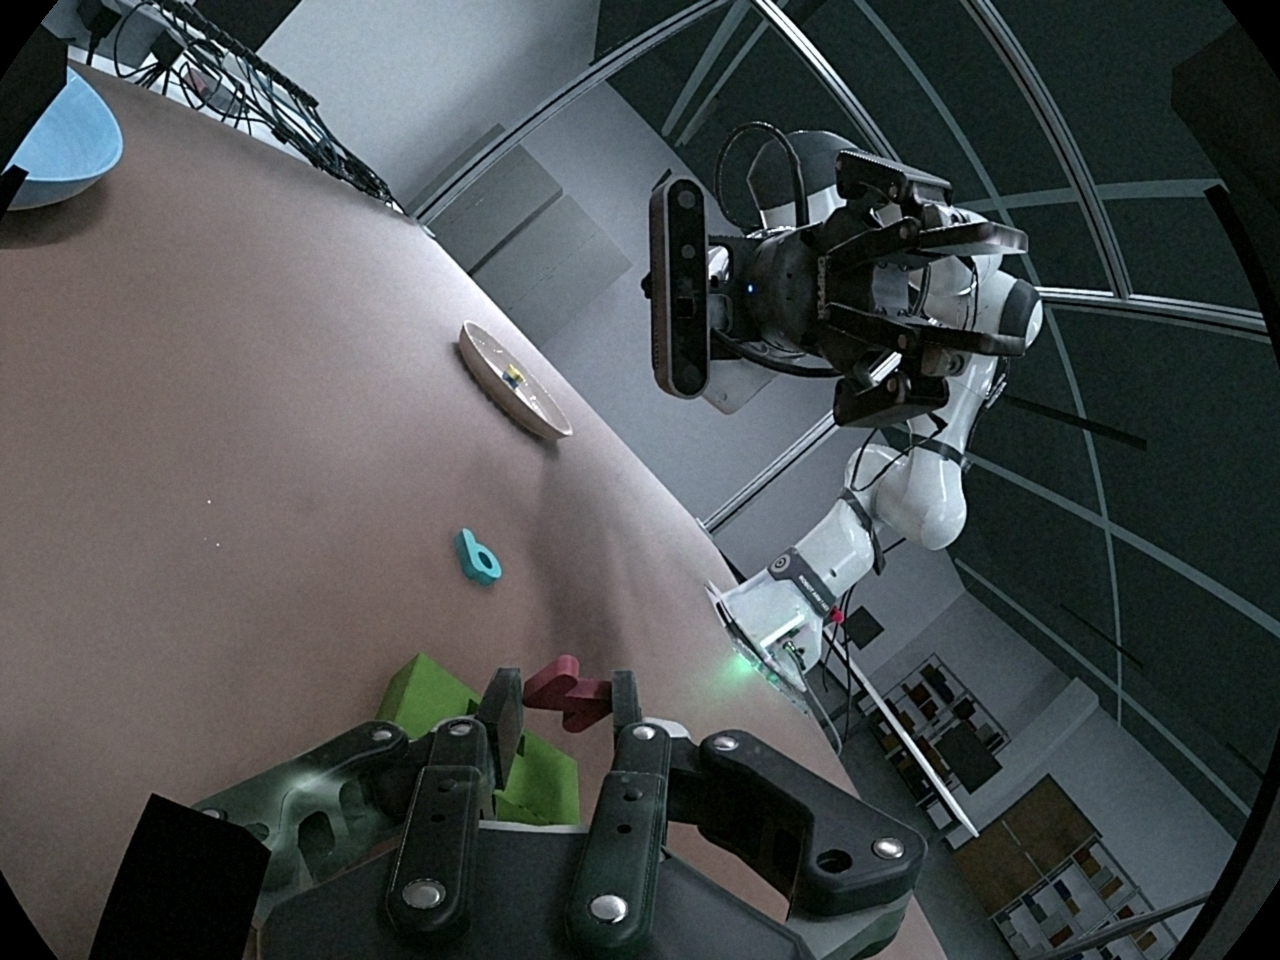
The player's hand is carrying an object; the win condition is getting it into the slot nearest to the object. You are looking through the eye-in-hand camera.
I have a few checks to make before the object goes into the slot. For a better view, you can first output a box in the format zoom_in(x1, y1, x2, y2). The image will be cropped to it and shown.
zoom_in(450, 590, 680, 820)
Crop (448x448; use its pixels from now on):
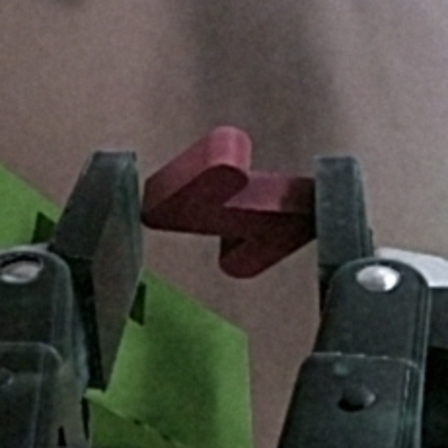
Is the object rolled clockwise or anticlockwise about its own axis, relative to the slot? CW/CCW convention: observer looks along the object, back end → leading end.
anticlockwise
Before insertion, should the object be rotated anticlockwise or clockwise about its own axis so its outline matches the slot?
clockwise
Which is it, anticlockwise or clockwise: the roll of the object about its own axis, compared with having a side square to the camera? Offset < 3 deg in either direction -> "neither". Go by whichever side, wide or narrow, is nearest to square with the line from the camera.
anticlockwise
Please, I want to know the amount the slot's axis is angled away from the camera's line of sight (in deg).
54
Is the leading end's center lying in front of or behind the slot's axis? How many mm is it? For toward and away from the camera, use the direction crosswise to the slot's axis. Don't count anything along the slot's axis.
5 mm in front
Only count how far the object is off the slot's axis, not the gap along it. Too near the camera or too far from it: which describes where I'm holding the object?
Too near the camera.
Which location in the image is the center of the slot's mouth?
x=90, y=269
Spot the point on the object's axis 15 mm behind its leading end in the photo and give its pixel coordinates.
x=248, y=195
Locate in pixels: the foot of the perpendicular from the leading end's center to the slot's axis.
x=182, y=203
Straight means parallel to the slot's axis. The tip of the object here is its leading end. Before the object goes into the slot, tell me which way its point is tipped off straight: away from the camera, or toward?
Away
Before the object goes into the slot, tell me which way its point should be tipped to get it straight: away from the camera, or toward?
Toward
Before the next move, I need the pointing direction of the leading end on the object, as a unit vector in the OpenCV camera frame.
[-0.71, 0.65, 0.27]
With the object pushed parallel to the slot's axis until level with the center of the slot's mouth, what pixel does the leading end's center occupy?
x=96, y=301
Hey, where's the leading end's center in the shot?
x=190, y=236
